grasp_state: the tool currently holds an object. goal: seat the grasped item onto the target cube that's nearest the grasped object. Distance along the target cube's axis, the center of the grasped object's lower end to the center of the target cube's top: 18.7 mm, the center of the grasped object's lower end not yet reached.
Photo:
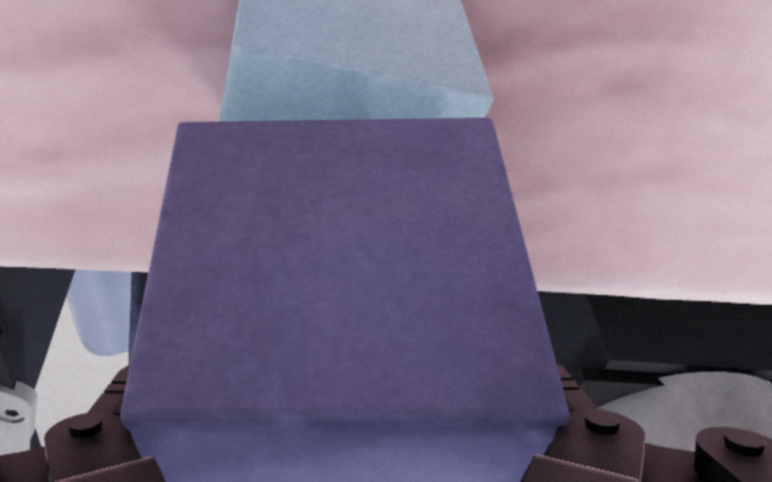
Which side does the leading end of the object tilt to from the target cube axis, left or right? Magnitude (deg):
1° right
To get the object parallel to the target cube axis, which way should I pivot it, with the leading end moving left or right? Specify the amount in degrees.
1° left
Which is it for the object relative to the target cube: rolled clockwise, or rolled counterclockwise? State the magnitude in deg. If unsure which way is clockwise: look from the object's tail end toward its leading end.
15° counterclockwise
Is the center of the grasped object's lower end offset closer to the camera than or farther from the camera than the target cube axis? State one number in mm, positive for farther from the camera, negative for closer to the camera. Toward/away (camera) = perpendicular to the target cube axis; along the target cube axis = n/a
0
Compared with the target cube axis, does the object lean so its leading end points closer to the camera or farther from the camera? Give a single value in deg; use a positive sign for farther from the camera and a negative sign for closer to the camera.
-4
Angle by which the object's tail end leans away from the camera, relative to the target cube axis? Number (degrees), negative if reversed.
4
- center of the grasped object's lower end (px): (335, 220)
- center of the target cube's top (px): (335, 173)
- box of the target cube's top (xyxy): [198, 44, 497, 267]
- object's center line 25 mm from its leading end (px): (337, 300)
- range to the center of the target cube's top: 18.8 cm
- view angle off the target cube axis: 41°
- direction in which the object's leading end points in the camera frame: [0.00, -0.73, 0.69]
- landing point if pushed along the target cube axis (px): (334, 172)
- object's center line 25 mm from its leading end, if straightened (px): (338, 296)
